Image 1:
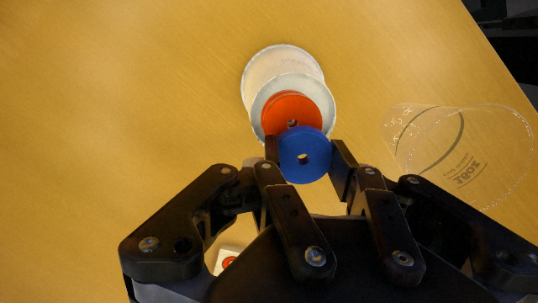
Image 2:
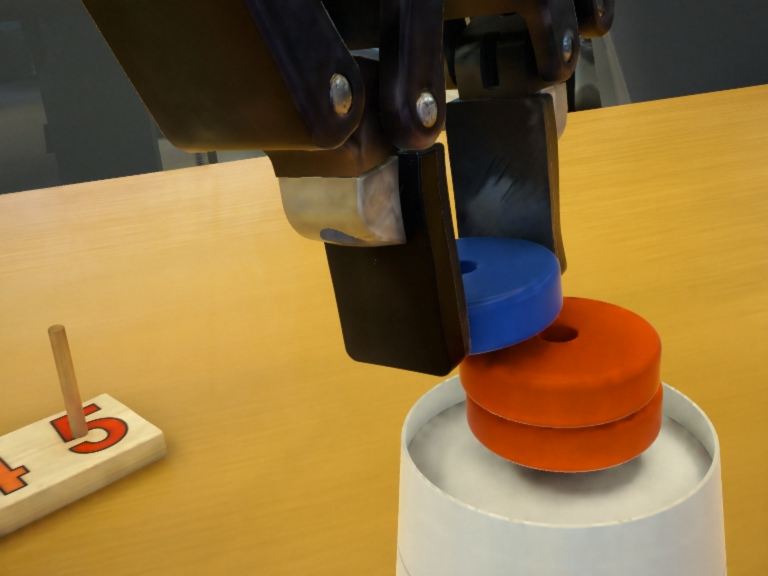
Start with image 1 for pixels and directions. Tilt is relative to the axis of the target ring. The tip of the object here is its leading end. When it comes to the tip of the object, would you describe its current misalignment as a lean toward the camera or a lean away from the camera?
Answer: Toward

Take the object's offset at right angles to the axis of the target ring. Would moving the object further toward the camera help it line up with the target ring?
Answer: Yes
